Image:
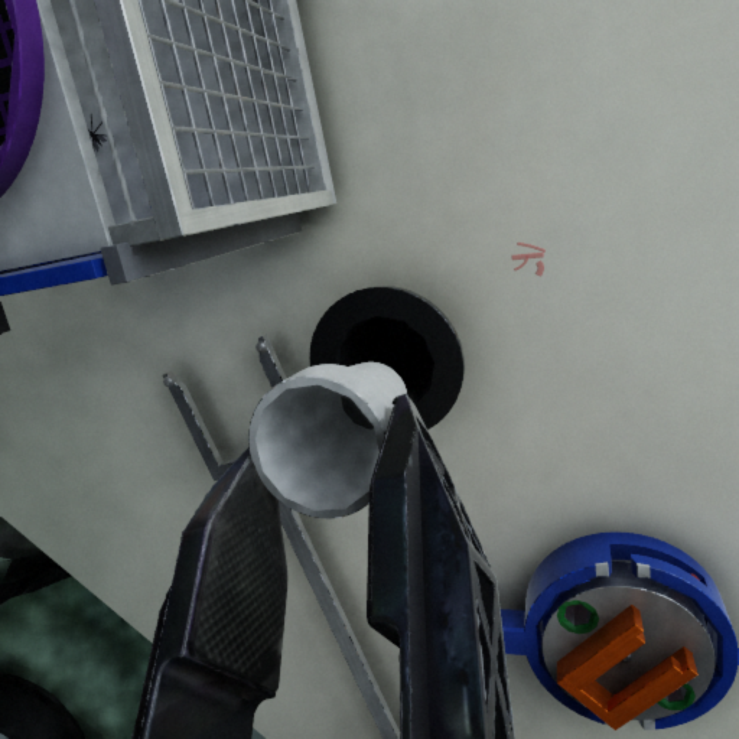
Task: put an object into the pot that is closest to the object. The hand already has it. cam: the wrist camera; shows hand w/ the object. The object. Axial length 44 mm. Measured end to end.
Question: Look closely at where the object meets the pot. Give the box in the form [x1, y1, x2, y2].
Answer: [260, 250, 510, 500]
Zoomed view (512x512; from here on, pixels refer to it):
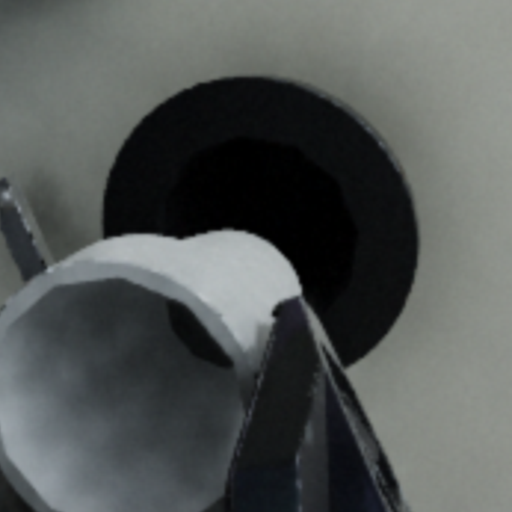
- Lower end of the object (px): (232, 300)
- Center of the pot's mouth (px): (254, 238)
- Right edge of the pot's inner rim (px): (352, 246)
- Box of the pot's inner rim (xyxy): [160, 141, 352, 330]
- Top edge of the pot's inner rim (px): (255, 141)
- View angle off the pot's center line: 23°
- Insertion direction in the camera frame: [0.27, -0.30, 0.91]
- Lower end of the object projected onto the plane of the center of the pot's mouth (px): (270, 251)
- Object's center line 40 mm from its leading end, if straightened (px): (137, 425)
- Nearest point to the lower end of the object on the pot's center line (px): (214, 286)
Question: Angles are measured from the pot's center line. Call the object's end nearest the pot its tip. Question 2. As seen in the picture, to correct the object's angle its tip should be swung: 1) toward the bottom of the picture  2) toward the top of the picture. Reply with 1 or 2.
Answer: 2
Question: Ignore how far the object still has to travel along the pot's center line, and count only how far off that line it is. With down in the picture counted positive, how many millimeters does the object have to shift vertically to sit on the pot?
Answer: -1.9 mm
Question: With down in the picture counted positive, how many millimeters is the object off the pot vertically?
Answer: 1.9 mm
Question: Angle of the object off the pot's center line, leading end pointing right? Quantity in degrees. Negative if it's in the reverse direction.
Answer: 1
